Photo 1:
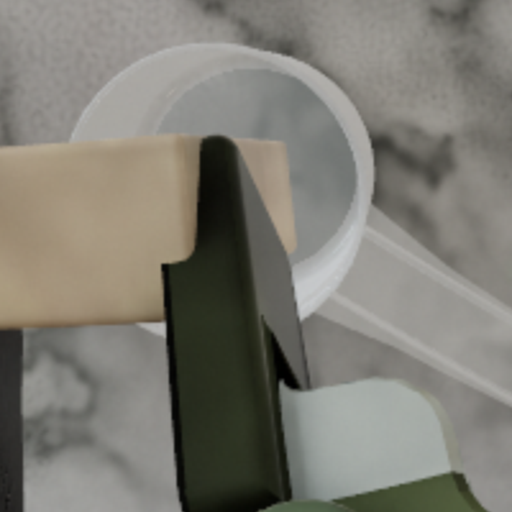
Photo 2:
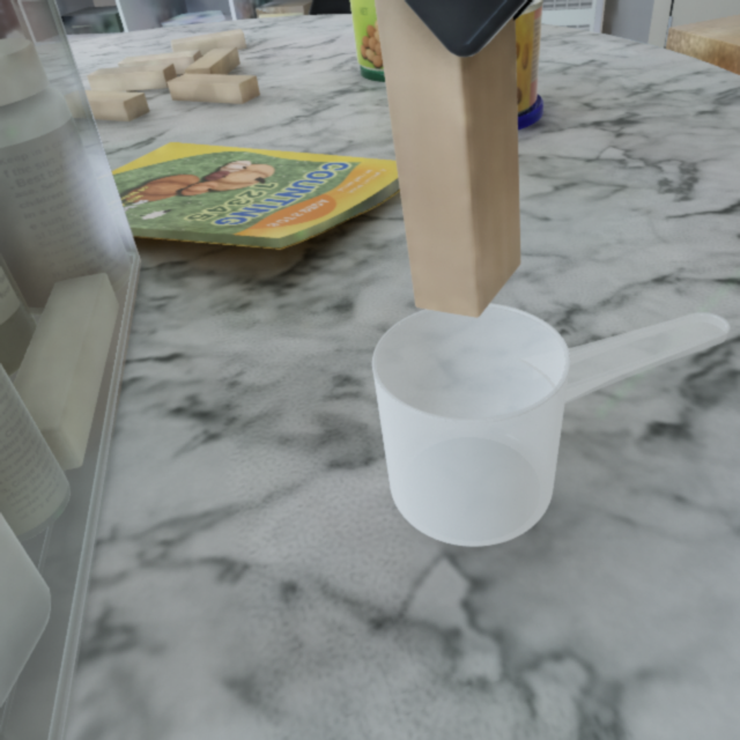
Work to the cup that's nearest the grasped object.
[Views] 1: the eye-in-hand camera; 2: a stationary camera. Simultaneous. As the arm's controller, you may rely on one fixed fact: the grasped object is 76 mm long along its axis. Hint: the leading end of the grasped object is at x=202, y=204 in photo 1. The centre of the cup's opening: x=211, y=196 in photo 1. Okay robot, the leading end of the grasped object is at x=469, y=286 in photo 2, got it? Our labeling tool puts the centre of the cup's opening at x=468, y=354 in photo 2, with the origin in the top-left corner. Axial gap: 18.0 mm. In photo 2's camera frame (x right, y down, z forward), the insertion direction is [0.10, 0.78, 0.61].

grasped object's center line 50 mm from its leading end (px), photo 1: x=116, y=222
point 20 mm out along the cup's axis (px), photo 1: x=186, y=210
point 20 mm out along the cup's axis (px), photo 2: x=468, y=282
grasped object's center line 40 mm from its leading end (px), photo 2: x=455, y=102
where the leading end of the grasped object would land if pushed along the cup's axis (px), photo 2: x=470, y=349
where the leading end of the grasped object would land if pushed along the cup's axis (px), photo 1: x=222, y=192

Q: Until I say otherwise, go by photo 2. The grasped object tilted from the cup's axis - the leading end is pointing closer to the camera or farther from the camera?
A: closer

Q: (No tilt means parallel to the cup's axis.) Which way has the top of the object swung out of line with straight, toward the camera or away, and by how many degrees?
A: Away from the camera, 2°

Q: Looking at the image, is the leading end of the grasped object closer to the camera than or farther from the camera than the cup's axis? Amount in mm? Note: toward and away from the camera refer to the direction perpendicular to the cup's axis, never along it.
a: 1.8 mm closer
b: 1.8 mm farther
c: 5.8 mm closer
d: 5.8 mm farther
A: b

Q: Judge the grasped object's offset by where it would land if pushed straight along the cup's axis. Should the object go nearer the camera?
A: Yes

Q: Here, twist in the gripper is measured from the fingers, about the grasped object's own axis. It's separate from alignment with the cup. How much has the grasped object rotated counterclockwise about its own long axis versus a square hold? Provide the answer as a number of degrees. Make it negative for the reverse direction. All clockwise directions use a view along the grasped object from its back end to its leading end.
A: -8

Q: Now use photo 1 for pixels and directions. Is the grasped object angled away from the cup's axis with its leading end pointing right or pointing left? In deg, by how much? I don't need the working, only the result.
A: 0 degrees

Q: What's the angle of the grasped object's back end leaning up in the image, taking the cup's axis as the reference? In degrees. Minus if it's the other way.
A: 4

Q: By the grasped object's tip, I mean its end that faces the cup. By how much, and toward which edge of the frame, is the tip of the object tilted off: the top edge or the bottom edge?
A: 4° toward the bottom edge
